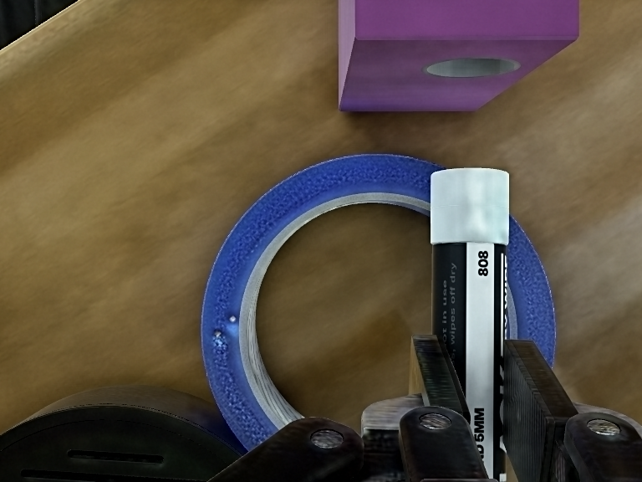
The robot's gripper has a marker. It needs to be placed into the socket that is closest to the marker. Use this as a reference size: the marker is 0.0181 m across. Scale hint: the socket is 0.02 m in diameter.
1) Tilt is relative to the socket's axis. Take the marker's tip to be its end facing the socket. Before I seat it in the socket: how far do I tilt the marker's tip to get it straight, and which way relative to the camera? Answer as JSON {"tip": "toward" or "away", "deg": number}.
{"tip": "toward", "deg": 6}
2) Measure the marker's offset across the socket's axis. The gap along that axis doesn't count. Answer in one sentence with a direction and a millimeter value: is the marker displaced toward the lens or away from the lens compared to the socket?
It is displaced 2 mm away from the lens.
